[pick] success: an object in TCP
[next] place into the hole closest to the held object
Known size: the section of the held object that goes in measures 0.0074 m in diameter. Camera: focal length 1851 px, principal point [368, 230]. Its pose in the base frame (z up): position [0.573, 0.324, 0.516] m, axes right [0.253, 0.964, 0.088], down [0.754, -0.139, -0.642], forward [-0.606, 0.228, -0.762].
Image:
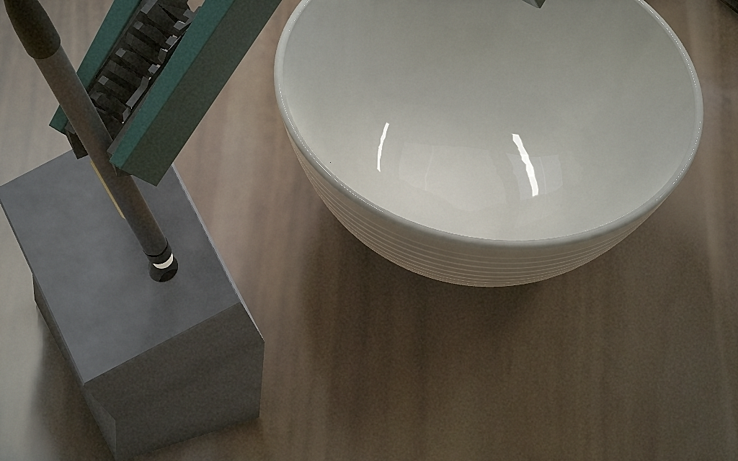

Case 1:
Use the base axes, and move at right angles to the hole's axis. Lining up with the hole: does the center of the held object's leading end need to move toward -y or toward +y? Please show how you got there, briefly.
Move to the right ≈ -0.6 mm, along [0.29, 0.93, 0.23]
Move toward the bottom of the picture ≈ 1.5 mm, along [0.93, -0.22, -0.29]
y: -0.6 × 0.93 + 1.5 × -0.22 = -0.9 mm
=> -y

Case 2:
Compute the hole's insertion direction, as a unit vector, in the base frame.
[-0.23, 0.29, -0.93]

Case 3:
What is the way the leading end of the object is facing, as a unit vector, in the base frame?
[-0.19, 0.27, -0.94]

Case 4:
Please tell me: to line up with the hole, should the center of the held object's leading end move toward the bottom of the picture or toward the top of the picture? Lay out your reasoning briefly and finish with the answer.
Leading end at [163, 259], hole at [162, 267]
Gap along the axis ≈ 2.2 mm
Pushed straight in, it lands at [165, 262]
Its miss has a component of 4.9 px toward the top of the picture
Scale that way ≈ 3.21 px/mm
Offset = 4.9 / 3.21 = 1.5 mm
=> Down

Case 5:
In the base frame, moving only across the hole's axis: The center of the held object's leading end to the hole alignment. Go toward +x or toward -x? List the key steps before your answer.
Move to the right ≈ -0.6 mm, along [0.29, 0.93, 0.23]
Move toward the bottom of the picture ≈ 1.5 mm, along [0.93, -0.22, -0.29]
x: -0.6 × 0.29 + 1.5 × 0.93 = 1.2 mm
=> +x

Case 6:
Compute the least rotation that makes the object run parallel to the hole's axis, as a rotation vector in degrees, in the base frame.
[2, 2, 0]

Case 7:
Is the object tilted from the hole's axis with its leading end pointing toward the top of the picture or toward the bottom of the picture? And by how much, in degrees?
Down, 2 degrees

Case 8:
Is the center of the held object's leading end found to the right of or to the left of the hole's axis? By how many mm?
Right, 0.6 mm

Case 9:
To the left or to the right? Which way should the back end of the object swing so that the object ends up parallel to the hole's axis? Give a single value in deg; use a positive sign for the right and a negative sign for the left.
-1

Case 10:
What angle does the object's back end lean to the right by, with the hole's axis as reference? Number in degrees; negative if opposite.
+1
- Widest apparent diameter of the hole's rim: 31 px
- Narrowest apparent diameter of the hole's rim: 28 px
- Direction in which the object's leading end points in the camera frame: [0.13, 0.42, 0.90]
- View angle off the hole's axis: 26 degrees
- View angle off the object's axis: 28 degrees
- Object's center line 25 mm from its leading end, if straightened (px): [140, 226]
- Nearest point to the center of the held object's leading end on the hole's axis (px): [160, 264]
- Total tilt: 3 degrees
